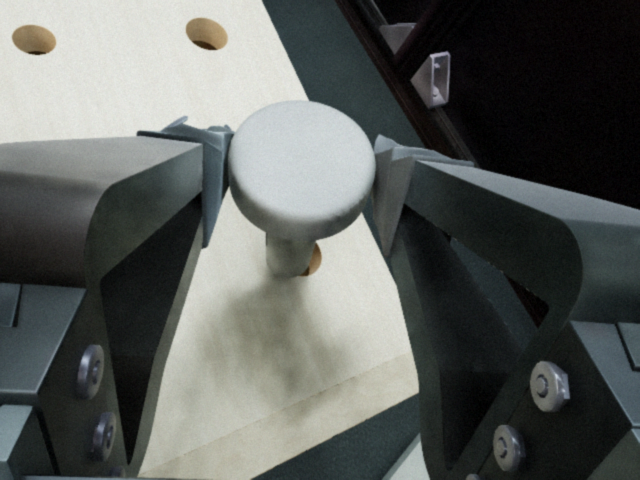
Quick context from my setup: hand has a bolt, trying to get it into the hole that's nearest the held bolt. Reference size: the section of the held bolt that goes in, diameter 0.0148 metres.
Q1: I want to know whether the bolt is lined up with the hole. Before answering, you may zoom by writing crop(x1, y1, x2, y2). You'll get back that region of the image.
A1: crop(160, 120, 400, 360)
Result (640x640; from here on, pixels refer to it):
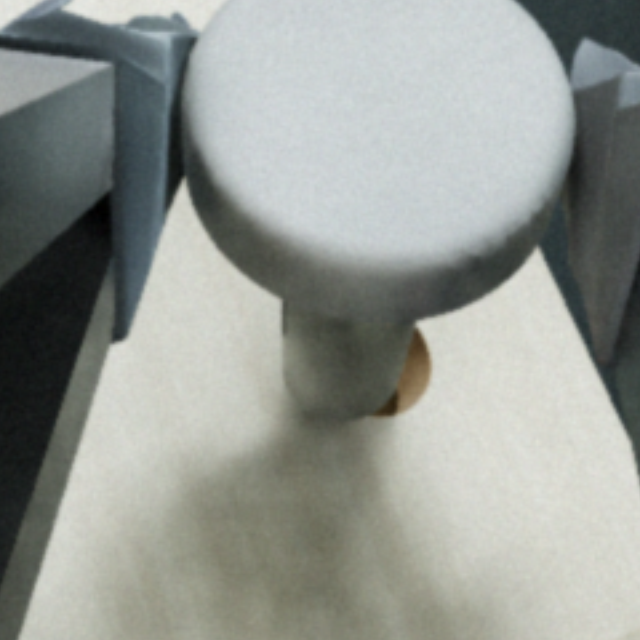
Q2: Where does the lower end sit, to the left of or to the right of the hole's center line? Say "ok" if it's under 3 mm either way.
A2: left
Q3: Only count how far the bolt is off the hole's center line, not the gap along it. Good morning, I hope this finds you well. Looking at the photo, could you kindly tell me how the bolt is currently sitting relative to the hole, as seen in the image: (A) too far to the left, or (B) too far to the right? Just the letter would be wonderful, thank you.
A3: A
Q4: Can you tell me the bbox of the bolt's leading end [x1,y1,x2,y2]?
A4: [281, 315, 400, 422]
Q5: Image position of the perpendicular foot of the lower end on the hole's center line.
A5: x=379, y=351
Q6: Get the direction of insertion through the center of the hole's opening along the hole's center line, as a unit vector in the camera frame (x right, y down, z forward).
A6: [-0.37, 0.40, 0.84]
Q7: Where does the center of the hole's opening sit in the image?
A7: x=373, y=358
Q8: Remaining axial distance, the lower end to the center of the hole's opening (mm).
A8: 2 mm
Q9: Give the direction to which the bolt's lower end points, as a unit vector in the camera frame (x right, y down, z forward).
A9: [-0.12, 0.46, 0.88]
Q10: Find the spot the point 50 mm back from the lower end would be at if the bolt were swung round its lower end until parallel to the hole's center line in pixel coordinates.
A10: x=514, y=160
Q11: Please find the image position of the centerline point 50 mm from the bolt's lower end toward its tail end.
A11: x=378, y=125
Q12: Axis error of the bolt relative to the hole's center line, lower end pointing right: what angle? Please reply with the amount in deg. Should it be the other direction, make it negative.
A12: 14
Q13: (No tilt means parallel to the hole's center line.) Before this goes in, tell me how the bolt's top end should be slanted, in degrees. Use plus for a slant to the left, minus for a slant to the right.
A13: -14°
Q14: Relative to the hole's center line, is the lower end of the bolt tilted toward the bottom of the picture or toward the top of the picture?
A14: down
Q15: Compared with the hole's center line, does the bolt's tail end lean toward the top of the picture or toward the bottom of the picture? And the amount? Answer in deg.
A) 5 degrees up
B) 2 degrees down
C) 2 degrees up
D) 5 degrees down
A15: C
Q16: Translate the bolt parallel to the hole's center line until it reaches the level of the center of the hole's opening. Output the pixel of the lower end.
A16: x=335, y=374
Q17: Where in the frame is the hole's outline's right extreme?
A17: x=431, y=367
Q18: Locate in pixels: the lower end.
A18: x=340, y=367
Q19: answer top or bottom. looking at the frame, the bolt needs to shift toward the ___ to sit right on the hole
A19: top
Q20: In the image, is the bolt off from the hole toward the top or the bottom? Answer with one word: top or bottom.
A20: bottom
